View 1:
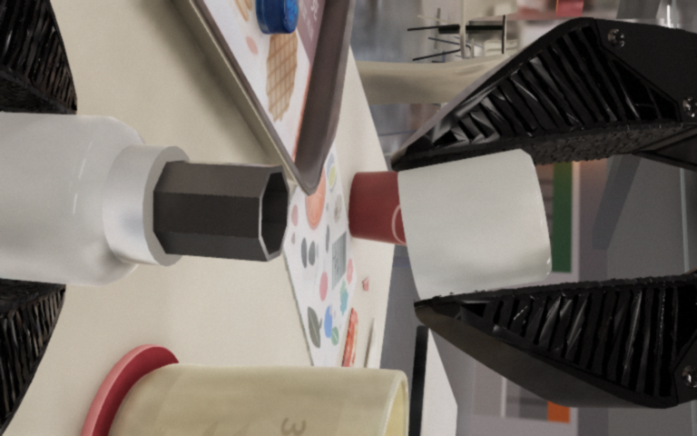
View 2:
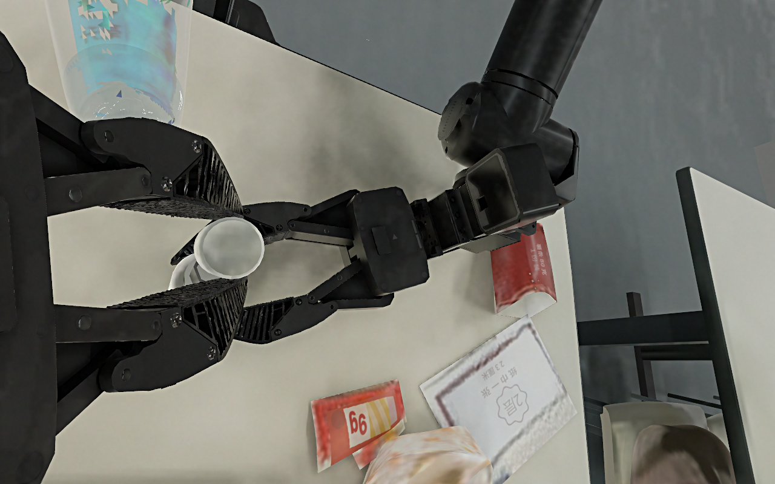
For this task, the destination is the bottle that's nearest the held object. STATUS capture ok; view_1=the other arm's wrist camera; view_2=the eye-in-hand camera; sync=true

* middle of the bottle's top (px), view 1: [275, 213]
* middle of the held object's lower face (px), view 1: [410, 235]
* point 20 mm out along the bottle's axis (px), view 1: [365, 218]
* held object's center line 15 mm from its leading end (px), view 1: [482, 222]
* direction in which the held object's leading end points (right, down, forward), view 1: [-0.97, 0.18, 0.15]
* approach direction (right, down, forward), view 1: [-0.97, -0.06, 0.22]
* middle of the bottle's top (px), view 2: [215, 267]
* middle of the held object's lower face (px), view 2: [224, 248]
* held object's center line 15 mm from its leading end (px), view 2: [229, 248]
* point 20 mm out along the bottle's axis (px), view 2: [221, 259]
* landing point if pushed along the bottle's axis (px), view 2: [215, 262]
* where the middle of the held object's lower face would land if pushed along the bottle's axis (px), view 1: [273, 226]
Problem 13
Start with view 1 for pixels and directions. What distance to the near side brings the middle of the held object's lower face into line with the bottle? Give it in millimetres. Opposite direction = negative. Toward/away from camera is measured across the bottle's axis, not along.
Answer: -0.5
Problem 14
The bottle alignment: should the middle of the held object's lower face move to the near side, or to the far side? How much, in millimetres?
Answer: 0.5 mm to the far side
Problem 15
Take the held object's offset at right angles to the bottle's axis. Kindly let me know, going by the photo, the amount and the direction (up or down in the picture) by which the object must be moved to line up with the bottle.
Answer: Up, 2.9 mm
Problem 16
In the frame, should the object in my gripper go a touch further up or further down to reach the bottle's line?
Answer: up
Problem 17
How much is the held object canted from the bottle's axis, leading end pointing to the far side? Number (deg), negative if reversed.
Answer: -4
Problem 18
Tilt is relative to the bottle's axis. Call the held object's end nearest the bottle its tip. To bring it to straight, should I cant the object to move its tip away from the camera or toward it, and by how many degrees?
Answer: Tip away from the camera, 4°
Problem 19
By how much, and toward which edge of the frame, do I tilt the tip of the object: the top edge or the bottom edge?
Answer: 14° toward the top edge
